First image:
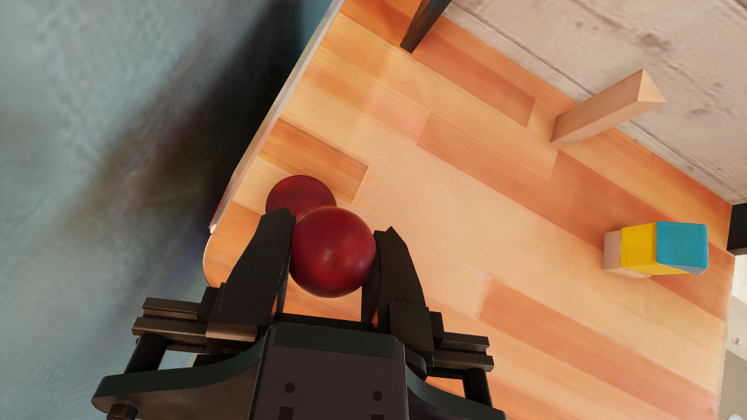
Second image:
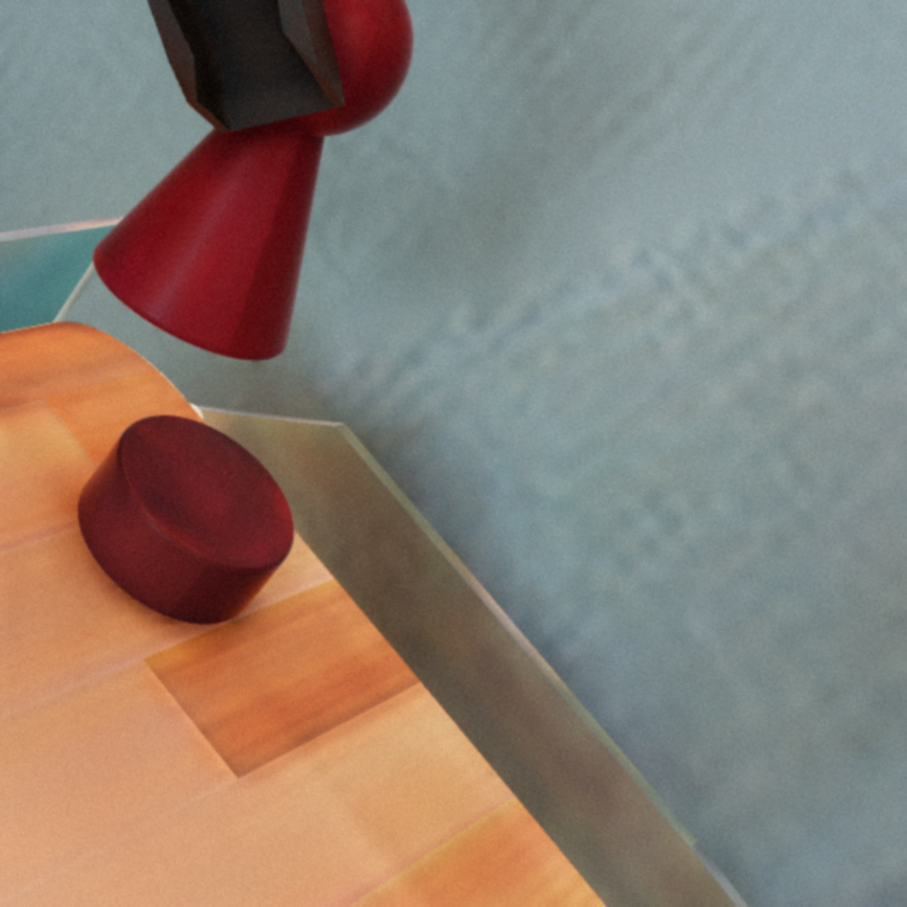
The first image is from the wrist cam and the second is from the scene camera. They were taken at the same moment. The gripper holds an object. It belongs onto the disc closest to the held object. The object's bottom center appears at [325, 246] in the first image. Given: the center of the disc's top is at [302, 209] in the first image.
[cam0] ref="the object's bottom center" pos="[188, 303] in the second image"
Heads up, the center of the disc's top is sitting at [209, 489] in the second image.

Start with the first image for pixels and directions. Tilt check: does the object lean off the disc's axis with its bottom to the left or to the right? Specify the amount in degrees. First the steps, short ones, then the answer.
Bottom at [325, 246]
50 mm back along its center line: [330, 251]
If it were straight, that would be at [355, 230]
The difference has a component of 23.6 px to the left
At about 2.72 px/mm, that's 23.6 / 2.72 = 8.7 mm
Its upper end leans asin(8.7 / 50) = 10° that way, so its bottom points to the right
So: 10° right
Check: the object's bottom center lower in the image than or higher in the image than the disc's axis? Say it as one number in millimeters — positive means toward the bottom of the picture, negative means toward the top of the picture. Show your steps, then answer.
Bottom at [325, 246], disc at [302, 209]
Gap along the axis ≈ 34.6 mm
Pushed straight on, it lands at [312, 253]
Its miss has a component of 44.2 px toward the bottom of the picture
Scale that way ≈ 1.79 px/mm
Offset = 44.2 / 1.79 = 24.7 mm
So: 24.7
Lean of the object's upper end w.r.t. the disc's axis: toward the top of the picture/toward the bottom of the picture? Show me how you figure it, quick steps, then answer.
Bottom at [325, 246]
50 mm back along its center line: [330, 251]
If it were straight, that would be at [355, 230]
The difference has a component of 21.2 px toward the bottom of the picture
At about 2.79 px/mm, that's 21.2 / 2.79 = 7.6 mm
Its upper end leans asin(7.6 / 50) = 9° that way, so its bottom points toward the top of the picture
So: Down
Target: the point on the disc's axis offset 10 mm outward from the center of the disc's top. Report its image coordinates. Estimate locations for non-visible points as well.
[305, 205]
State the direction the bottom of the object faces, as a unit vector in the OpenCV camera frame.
[-0.15, 0.05, 0.99]
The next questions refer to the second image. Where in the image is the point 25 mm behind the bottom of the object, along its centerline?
[249, 186]
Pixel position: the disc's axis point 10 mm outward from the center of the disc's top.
[236, 456]
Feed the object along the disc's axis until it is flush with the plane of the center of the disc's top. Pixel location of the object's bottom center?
[95, 427]
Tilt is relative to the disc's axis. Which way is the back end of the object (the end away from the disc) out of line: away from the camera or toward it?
Away from the camera
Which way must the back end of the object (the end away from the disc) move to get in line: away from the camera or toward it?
Toward it
